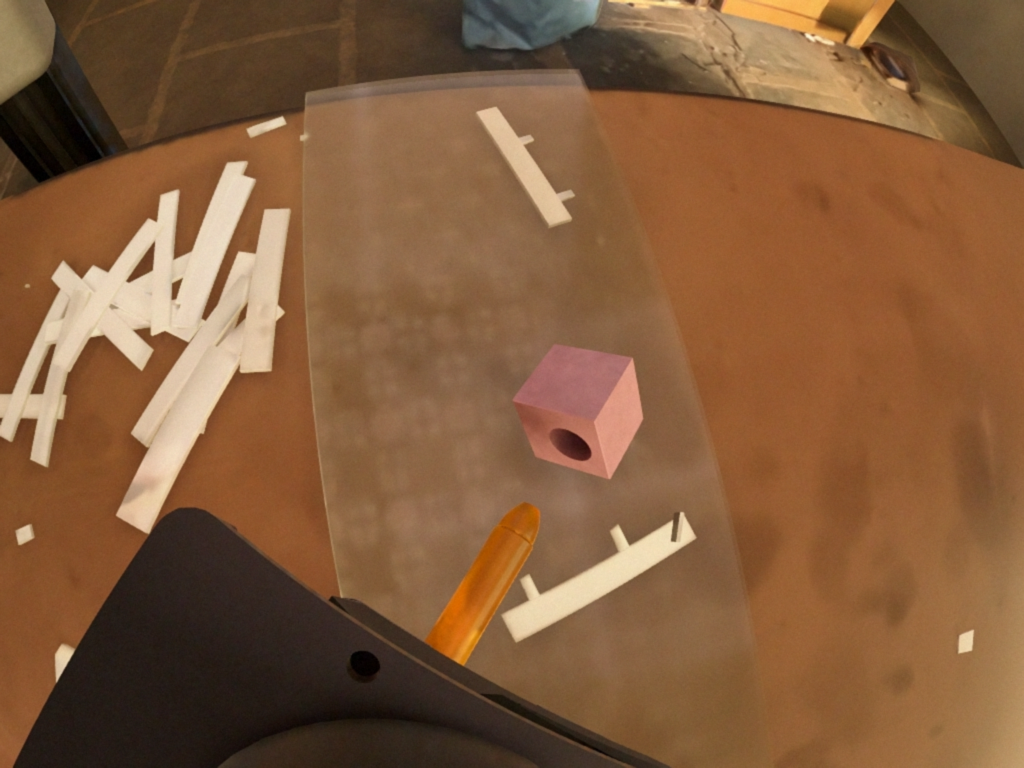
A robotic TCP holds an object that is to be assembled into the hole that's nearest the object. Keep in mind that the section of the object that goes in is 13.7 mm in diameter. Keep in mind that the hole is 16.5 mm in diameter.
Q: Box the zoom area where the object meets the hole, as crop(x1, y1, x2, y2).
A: crop(420, 400, 680, 660)
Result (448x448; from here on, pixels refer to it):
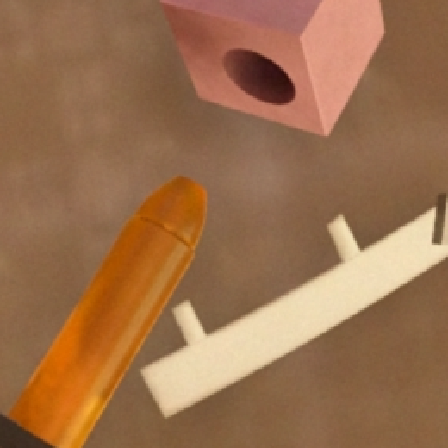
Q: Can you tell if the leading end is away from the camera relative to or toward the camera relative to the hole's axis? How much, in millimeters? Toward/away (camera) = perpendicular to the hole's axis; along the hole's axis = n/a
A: 0 mm
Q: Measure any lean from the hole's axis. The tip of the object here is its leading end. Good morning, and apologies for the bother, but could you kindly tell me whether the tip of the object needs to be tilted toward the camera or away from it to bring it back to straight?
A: Away
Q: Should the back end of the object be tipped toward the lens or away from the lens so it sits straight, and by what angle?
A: Toward the lens, 5°
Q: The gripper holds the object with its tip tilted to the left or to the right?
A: The tip is tilted to the left.
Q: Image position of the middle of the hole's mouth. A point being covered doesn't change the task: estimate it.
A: (258, 77)
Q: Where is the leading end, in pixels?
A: (191, 184)
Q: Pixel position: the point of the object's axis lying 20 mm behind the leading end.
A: (137, 276)
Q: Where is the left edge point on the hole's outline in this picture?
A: (223, 55)
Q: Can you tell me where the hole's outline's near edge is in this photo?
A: (270, 59)
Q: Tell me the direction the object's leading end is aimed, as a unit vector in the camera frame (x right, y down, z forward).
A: [0.49, -0.75, 0.45]
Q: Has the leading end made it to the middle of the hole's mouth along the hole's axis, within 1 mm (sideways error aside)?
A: no
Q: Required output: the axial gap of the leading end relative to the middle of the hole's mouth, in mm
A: 27
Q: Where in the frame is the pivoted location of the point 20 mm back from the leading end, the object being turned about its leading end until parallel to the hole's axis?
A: (133, 271)
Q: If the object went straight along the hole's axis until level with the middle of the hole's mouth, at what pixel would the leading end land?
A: (260, 78)
